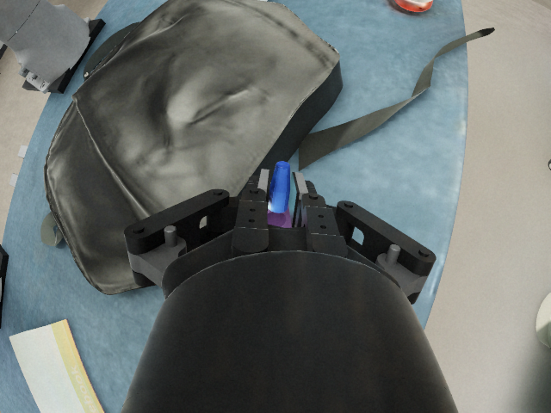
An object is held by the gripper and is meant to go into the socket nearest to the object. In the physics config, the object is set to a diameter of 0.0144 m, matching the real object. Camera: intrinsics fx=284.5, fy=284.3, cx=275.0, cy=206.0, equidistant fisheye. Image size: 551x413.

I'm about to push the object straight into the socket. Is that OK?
No. Swing the object's back end 16° to the left, pivoting on its leading end. Move the object 5 mm to the left. Then push it straight in.

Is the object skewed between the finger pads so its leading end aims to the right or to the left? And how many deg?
0°

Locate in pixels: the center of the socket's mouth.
[273, 220]

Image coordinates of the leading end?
[277, 206]

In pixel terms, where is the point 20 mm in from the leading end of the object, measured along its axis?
[280, 182]

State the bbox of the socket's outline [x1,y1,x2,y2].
[260, 211, 286, 229]

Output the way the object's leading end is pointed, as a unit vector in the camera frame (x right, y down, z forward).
[-0.10, 0.80, 0.59]

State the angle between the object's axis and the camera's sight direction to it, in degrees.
54

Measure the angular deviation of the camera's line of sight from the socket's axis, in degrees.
48

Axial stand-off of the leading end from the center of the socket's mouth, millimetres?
13 mm

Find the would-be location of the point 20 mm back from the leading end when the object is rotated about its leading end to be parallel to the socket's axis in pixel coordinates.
[272, 183]

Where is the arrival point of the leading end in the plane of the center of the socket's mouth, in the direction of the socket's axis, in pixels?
[280, 220]
